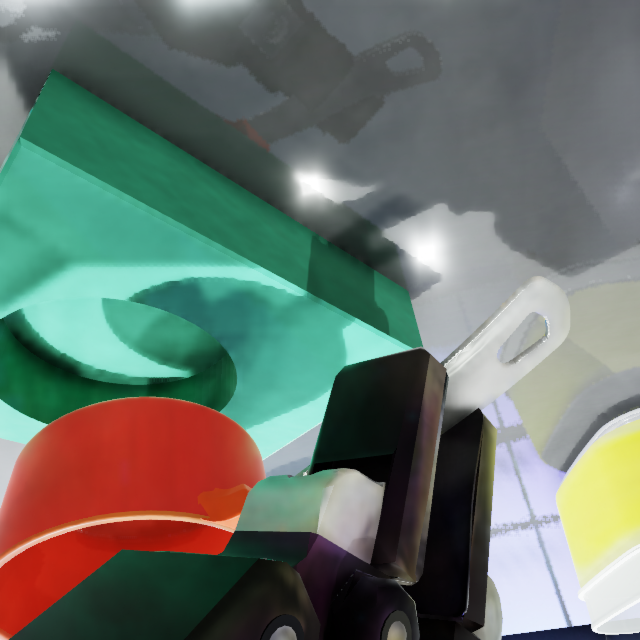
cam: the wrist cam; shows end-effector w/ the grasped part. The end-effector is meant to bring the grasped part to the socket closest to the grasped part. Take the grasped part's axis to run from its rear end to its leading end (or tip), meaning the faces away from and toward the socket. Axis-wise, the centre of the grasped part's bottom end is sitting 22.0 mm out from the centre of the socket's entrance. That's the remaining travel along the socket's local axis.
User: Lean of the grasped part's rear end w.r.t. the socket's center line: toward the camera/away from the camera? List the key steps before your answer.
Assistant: If it were straight, the grasped part would be seen about 65° from end-on
It's seen about 53° from end-on
Its rear end leans 65 - 53 = 12° toward the camera, so its leading end points away from the camera
=> toward

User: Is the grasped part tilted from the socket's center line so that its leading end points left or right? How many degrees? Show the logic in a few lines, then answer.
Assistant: Leading end at [146, 471]
20 mm back along its center line: [141, 543]
If it were straight, that would be at [136, 551]
The difference has a component of 3.7 px right
At about 4.47 px/mm, that's 3.7 / 4.47 = 0.8 mm
Its rear end leans asin(0.8 / 20) = 2° that way, so its leading end points left
=> 2° left

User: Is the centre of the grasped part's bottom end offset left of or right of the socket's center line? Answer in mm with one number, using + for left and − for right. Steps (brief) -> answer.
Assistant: Leading end at [146, 471], socket at [114, 379]
Gap along the axis ≈ 22.0 mm
Pushed straight in, it lands at [154, 399]
Its miss has a component of 42.6 px right
Scale that way ≈ 3.79 px/mm
Offset = 42.6 / 3.79 = 11.2 mm
=> -11.2

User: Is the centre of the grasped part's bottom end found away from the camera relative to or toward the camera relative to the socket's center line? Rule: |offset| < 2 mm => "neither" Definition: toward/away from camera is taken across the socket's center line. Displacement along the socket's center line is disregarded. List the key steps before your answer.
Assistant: Leading end at [146, 471], socket at [114, 379]
Gap along the axis ≈ 22.0 mm
Pushed straight in, it lands at [154, 399]
Its miss has a component of 15.7 px away from the camera
Scale that way ≈ 1.99 px/mm
Offset = 15.7 / 1.99 = 7.9 mm
=> away
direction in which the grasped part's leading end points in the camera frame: [-0.19, -0.62, 0.76]
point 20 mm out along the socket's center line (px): [102, 447]
